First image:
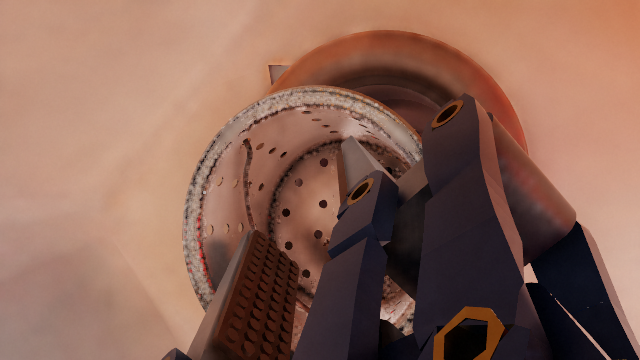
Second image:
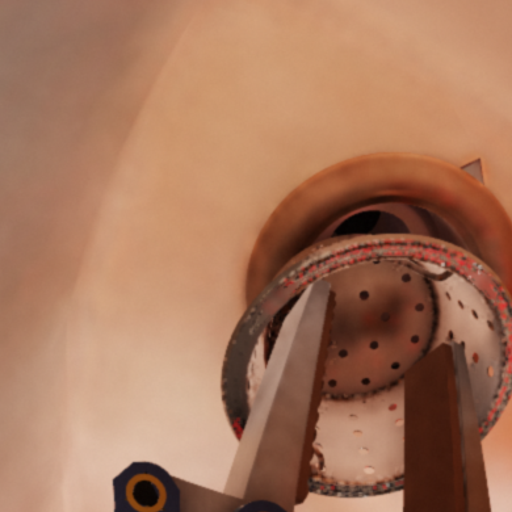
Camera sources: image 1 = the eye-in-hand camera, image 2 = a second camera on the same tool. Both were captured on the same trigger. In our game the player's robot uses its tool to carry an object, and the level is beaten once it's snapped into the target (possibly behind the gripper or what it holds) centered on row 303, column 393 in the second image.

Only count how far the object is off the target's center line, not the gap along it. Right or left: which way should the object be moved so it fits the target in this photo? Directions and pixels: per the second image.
right
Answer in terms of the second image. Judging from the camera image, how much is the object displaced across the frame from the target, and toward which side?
16.4 mm toward the left
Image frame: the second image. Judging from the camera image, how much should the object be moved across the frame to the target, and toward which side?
16.4 mm toward the right
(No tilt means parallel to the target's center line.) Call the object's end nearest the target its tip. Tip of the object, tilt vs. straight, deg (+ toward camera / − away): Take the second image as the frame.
-2°
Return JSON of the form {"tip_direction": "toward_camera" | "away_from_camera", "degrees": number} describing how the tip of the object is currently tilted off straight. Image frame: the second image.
{"tip_direction": "away_from_camera", "degrees": 2}
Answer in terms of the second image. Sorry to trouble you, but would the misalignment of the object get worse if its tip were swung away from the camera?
Yes
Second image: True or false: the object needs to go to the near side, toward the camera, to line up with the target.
False
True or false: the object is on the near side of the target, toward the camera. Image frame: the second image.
True
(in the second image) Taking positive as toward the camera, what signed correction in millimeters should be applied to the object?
-5.1 mm
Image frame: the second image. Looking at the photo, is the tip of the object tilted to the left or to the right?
To the left.
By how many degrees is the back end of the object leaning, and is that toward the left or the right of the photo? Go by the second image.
7°, toward the right.
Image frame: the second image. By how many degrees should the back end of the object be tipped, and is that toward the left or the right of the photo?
7°, toward the left.
